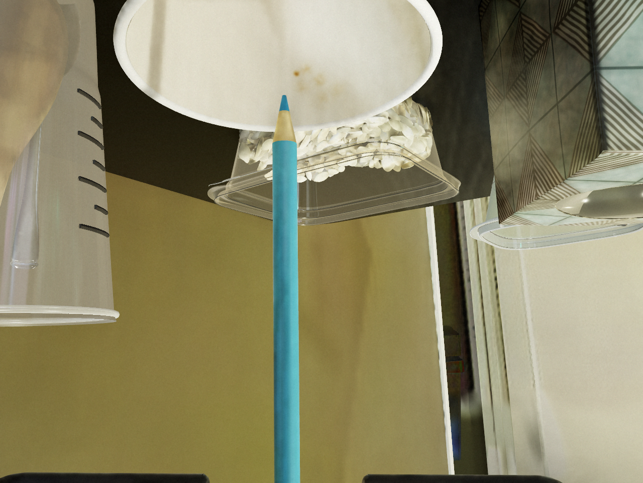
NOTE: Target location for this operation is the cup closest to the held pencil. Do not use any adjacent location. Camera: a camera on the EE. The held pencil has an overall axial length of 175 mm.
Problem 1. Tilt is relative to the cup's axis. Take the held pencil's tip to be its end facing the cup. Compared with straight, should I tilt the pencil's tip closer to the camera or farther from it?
Farther from the camera.
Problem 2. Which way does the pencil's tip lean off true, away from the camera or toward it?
Toward
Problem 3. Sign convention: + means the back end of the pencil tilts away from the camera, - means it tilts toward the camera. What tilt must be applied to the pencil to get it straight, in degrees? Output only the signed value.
-6
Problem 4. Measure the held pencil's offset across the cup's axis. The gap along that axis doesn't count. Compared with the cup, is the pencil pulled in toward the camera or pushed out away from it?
Pushed out
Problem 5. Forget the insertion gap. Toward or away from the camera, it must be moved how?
Toward the camera
